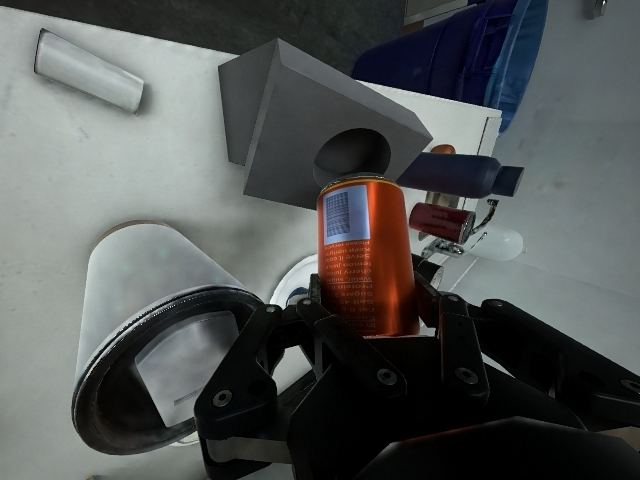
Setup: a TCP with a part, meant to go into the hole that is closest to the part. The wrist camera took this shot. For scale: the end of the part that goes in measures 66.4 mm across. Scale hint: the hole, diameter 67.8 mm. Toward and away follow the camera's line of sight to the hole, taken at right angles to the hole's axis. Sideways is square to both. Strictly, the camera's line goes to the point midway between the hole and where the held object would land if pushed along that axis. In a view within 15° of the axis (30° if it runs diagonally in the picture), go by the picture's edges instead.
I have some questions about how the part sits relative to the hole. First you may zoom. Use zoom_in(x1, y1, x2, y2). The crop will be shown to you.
zoom_in(180, 30, 540, 390)
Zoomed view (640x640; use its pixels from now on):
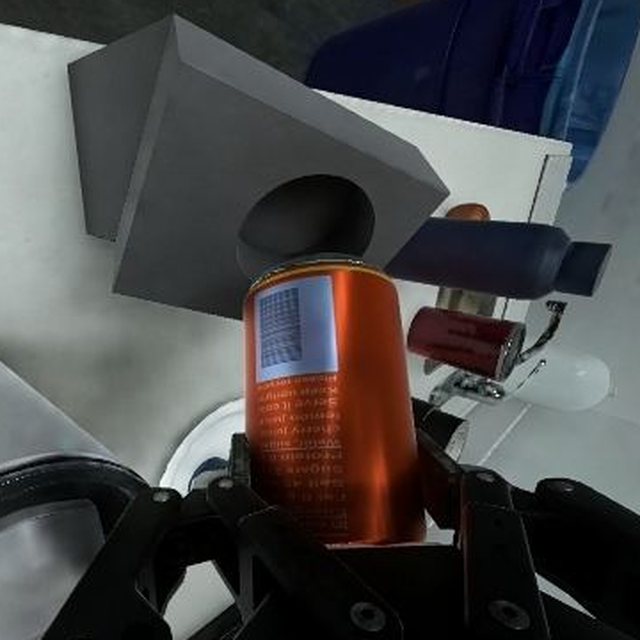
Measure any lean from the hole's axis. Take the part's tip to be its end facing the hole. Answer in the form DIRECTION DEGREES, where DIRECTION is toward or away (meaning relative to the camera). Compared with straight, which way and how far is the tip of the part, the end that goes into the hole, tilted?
toward 16
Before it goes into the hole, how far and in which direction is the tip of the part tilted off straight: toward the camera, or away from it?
16° toward the camera
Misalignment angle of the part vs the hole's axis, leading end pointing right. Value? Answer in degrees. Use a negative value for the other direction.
14
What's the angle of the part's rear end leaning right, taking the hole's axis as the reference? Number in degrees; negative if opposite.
-14
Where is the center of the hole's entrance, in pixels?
(305, 242)
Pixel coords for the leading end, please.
(316, 283)
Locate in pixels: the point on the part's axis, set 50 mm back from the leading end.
(323, 394)
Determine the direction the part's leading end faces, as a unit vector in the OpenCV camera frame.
[-0.01, -0.97, 0.25]
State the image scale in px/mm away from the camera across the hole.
1.6
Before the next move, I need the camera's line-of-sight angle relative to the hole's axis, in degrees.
41 degrees
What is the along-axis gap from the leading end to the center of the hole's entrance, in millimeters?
28.5 mm
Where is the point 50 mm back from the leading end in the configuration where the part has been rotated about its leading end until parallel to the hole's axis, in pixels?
(348, 376)
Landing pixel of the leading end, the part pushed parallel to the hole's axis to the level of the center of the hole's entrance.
(302, 242)
